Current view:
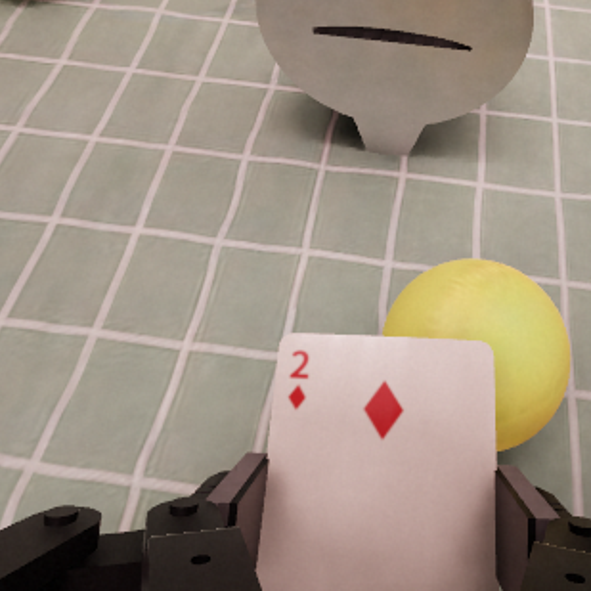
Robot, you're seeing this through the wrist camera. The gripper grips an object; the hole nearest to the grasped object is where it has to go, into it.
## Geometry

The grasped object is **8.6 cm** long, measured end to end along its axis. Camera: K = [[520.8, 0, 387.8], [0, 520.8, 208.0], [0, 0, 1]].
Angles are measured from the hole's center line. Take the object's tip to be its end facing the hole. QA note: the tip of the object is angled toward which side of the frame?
Left
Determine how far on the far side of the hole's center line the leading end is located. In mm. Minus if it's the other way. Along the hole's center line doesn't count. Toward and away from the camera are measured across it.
1
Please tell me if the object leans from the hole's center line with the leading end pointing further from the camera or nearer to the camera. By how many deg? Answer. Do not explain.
Nearer, 12°
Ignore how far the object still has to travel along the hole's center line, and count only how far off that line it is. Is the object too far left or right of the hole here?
right
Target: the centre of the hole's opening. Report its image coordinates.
(391, 36)
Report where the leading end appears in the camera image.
(386, 336)
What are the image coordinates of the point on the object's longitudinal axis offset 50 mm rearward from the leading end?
(377, 557)
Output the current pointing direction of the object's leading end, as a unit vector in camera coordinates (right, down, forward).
[0.04, -0.94, 0.34]
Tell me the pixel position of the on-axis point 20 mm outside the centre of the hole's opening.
(386, 73)
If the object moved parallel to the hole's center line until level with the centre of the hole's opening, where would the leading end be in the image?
(420, 42)
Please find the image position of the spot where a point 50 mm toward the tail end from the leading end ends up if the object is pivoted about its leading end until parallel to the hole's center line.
(360, 564)
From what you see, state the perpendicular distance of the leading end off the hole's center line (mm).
11 mm
